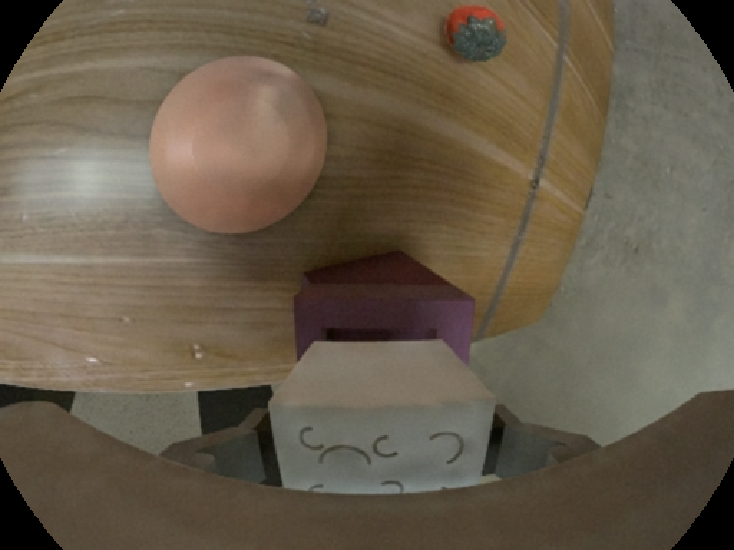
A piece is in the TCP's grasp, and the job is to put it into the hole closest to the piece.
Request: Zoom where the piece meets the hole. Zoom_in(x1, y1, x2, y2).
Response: zoom_in(230, 210, 520, 500)
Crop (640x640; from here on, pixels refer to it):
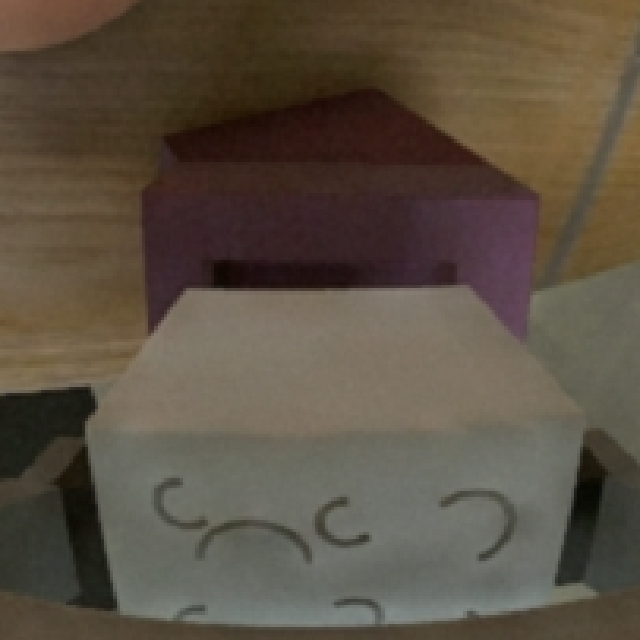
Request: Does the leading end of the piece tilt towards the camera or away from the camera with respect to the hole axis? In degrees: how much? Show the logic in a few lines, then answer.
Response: If it were straight, the piece would be seen about 33° from end-on
It's seen about 28° from end-on
Its tail end leans 33 - 28 = 5° towards the camera, so its leading end points away from the camera
Final answer: away, 5°
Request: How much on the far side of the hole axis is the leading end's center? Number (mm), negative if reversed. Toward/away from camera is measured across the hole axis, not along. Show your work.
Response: Leading end at [327, 418], hole at [327, 375]
Gap along the axis ≈ 24.4 mm
Pushed straight in, it lands at [325, 360]
Its miss has a component of 15.9 px towards the camera
Scale that way ≈ 3.8 px/mm
Offset = 15.9 / 3.8 = 4.2 mm
Final answer: -4.2
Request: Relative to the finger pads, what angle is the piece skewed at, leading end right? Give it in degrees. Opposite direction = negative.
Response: 0
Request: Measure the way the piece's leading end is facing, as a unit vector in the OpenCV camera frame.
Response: [0.02, -0.04, 1.00]
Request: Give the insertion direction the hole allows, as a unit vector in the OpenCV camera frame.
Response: [0.01, -0.14, 0.99]
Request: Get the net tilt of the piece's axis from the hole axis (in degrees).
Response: 6°
